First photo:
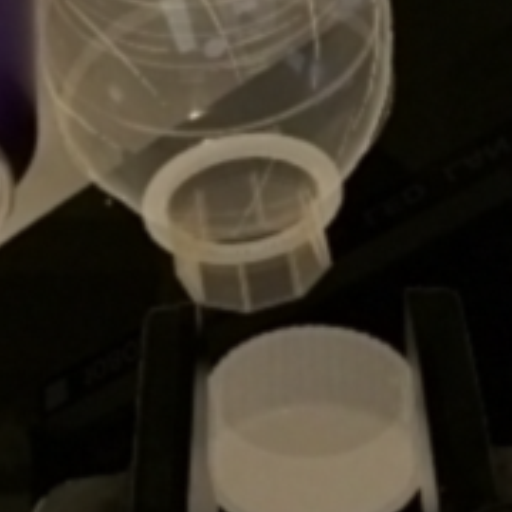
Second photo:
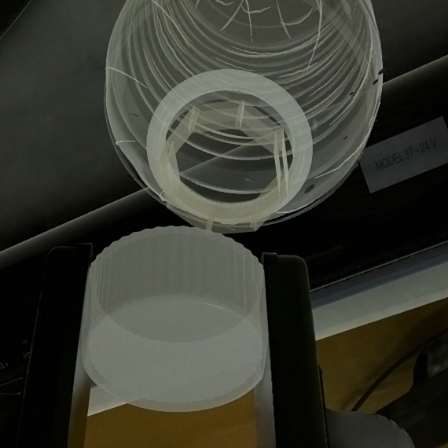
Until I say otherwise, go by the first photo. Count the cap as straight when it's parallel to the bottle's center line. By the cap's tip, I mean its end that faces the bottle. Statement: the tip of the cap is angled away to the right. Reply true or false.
true

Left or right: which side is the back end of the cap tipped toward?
Left

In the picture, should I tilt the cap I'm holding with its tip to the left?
Yes

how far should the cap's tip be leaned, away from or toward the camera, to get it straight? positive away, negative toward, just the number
-13.8°

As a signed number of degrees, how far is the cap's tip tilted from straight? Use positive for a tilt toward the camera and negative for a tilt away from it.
-13.8°

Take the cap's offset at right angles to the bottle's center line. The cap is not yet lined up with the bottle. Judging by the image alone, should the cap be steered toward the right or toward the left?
Toward the left

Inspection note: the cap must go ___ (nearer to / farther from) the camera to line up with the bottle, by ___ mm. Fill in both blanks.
Farther from, 7 mm

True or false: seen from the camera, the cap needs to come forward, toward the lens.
False
